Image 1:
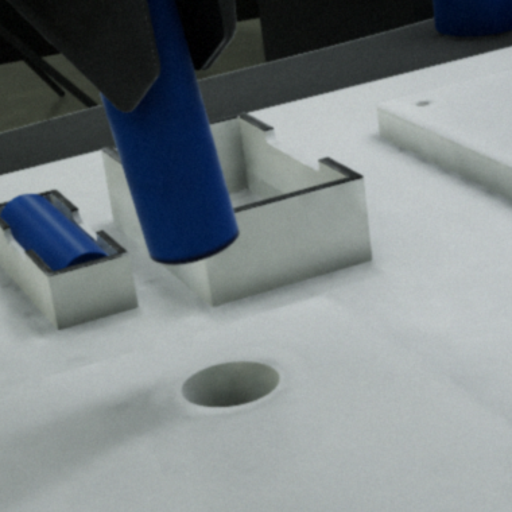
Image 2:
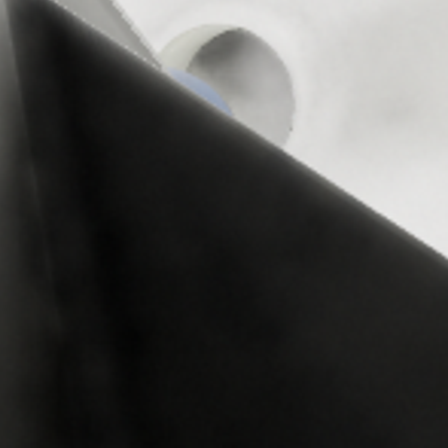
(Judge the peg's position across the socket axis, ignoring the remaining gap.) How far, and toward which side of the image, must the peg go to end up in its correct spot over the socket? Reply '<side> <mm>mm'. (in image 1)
right 2.5mm
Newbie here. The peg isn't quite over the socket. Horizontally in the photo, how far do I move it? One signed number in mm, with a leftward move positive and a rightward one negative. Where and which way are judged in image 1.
-2.5 mm
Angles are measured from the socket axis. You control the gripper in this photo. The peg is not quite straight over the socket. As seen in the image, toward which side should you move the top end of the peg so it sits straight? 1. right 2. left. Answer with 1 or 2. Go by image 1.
1
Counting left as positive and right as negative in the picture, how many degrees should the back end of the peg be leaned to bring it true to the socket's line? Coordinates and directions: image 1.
-7°
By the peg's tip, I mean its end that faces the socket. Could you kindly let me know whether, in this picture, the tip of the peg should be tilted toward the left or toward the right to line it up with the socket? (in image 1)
The tip should be tilted toward the left.
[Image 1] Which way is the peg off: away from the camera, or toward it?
away
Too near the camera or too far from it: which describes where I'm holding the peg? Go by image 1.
Too far from it.
